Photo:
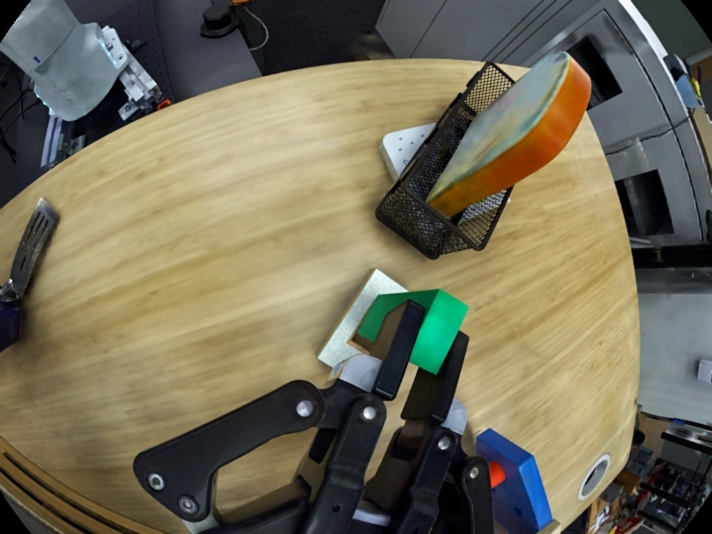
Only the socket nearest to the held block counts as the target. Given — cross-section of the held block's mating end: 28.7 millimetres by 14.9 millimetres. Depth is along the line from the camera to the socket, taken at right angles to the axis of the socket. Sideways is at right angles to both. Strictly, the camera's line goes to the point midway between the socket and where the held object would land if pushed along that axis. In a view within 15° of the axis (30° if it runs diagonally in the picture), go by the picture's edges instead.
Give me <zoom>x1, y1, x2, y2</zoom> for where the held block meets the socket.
<zoom>330, 260, 460, 390</zoom>
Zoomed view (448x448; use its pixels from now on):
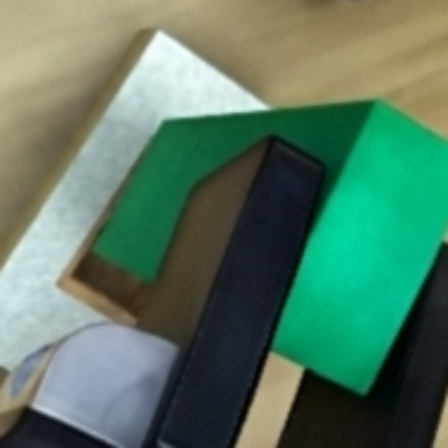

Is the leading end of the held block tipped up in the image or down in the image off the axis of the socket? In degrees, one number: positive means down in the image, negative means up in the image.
3

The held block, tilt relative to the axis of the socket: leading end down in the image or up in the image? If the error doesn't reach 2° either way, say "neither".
Down

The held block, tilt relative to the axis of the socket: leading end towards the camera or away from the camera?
Away

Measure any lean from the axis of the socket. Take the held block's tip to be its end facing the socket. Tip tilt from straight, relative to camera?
3° away from the camera.

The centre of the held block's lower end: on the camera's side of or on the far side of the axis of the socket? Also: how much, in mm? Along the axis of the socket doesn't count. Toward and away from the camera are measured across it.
4.3 mm to the camera's side

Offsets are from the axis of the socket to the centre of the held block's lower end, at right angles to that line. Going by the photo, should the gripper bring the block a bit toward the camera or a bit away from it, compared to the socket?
A bit away from the camera, 4.3 mm.
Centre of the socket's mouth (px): [144, 235]
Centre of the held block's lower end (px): [160, 202]
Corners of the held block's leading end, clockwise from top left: [163, 117], [227, 155], [157, 286], [90, 250]
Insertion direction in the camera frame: [-0.20, 0.05, 0.98]
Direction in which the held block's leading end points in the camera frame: [-0.19, 0.12, 0.98]
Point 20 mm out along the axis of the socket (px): [172, 251]
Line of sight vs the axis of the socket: 17°
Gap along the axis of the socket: 13.1 mm
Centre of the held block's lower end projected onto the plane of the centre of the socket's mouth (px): [142, 194]
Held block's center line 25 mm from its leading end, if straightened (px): [201, 219]
